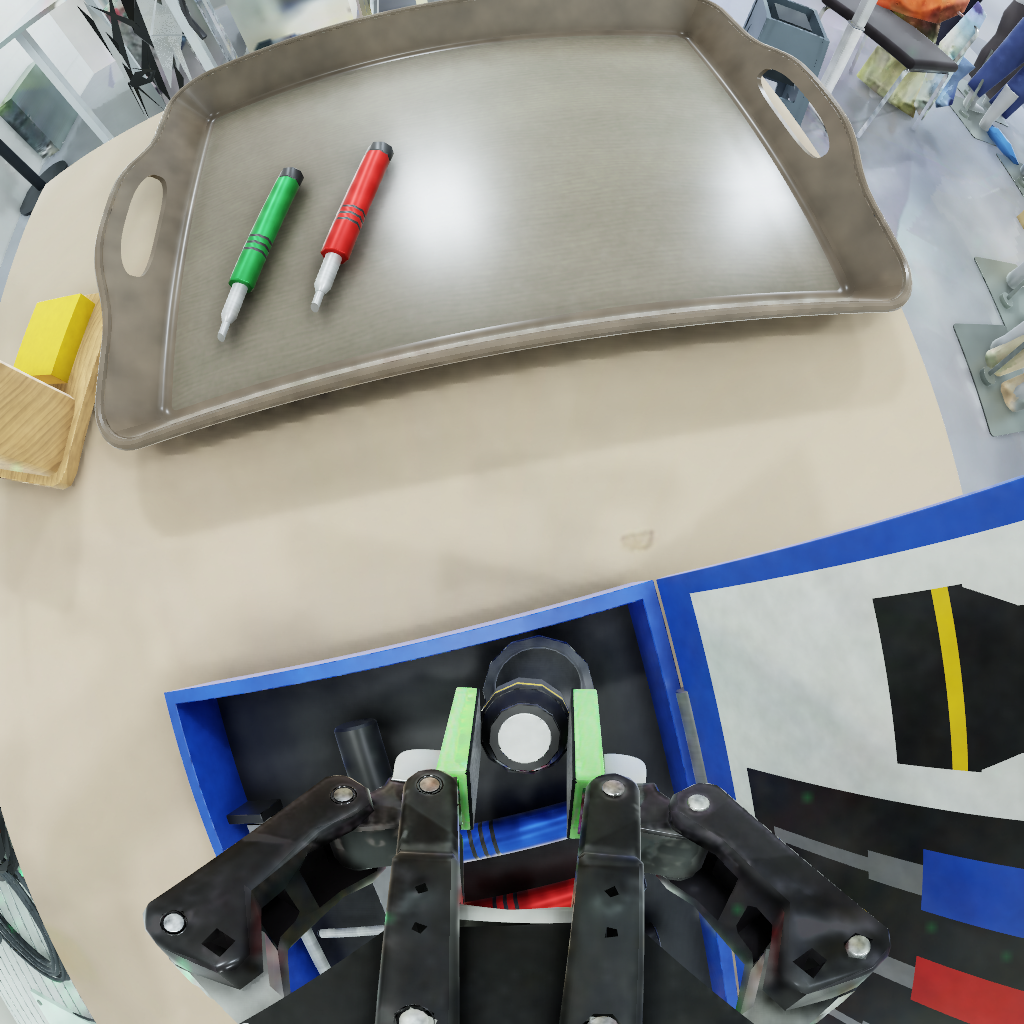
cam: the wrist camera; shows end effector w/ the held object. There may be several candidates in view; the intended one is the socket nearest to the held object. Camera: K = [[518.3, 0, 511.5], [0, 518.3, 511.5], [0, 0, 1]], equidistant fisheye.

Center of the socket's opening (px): (538, 691)
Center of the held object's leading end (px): (526, 719)
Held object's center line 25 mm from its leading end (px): (524, 739)
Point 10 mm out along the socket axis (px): (539, 696)
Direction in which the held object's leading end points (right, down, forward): [0.05, 0.17, 0.98]

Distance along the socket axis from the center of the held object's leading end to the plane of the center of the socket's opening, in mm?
Can't tell exactly when looking along the axis: roughly 8 to 27 mm. A look from the side would settle it.
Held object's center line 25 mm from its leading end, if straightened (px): (525, 739)
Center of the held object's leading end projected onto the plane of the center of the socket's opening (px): (526, 710)

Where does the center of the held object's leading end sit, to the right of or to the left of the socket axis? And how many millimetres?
Left, 4 mm

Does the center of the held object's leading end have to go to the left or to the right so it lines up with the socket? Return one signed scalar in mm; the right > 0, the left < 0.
4

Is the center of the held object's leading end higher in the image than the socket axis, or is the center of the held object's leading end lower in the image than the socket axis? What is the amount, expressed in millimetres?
Lower, 7 mm

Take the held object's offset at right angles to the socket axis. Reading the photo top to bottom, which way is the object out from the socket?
Toward the bottom
